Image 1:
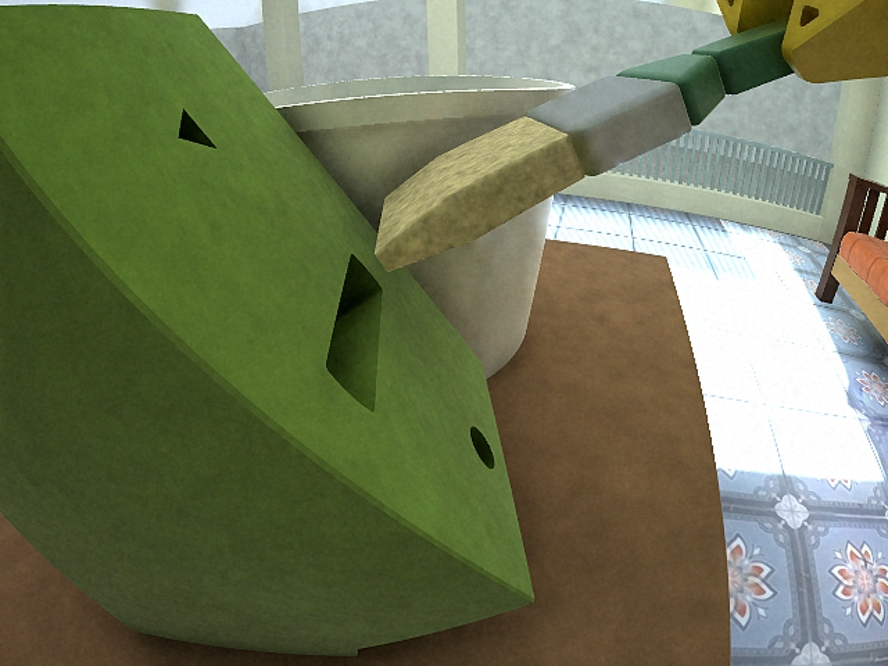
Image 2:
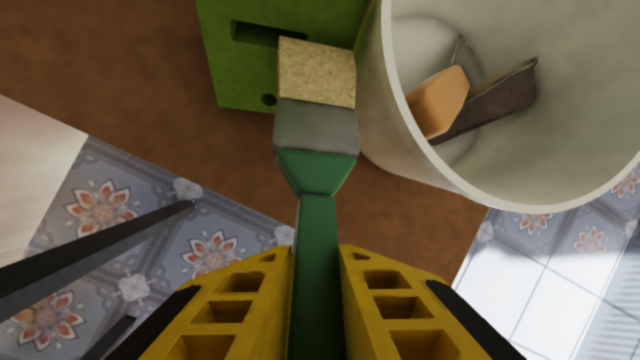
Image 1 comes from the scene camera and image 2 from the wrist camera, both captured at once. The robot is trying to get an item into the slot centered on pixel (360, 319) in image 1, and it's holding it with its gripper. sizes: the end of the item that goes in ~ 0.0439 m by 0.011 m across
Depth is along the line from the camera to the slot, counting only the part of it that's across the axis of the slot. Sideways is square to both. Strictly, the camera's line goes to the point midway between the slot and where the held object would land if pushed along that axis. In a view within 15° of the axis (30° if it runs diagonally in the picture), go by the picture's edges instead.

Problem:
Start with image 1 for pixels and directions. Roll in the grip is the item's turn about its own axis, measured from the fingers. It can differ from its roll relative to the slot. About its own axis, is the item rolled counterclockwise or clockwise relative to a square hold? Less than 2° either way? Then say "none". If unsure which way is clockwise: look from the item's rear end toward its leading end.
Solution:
clockwise
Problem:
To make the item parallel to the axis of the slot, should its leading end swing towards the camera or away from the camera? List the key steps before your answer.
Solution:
If it were straight, the item would be seen about 76° from end-on
It's seen about 78° from end-on
Its rear end leans 78 - 76 = 2° away from the camera, so its leading end points towards the camera
So: away
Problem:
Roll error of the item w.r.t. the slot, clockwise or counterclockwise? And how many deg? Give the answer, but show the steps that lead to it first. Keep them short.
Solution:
Across its leading end, its midline runs from (379, 219) to (391, 237)
Matched to the slot, that would run from (379, 220) to (391, 237)
So it's rolled about 2° clockwise
So: clockwise, 2°
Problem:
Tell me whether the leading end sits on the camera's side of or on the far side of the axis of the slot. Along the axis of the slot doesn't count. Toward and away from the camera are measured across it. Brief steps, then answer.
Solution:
Image 1: leading end at (385, 228), slot at (360, 319)
Image 2: leading end at (316, 47), slot at (270, 37)
Let g be the gap along the axis, d the offset away from image 1's camera, and s the offset downward in image 1
s ≈ -13.5 mm
In image 1 it looks 17.1 mm out along the axis: 0.92 g + 0.39 d + 0.03 s = 17.1
In image 2 it looks 26.6 mm across the axis (right is positive): 0.98 d - 0.22 s = 26.6
Solving: g = 8.8 mm, d = 24.1 mm
So: far side
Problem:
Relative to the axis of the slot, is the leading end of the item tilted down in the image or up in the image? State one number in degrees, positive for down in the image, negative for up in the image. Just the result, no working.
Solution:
-5
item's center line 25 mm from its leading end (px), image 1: (475, 179)
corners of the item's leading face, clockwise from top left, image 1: (384, 196), (394, 211), (387, 275), (372, 254)
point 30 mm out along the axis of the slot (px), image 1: (486, 238)
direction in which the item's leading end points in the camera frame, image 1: [-0.88, 0.44, 0.21]
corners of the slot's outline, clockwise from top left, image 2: (229, 18), (309, 34), (306, 53), (231, 40)
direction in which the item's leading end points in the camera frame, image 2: [0.00, -0.91, 0.41]
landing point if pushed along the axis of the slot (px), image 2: (316, 38)
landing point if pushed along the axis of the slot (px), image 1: (357, 248)
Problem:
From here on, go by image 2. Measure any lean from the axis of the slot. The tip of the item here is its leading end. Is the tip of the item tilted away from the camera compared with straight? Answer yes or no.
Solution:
no
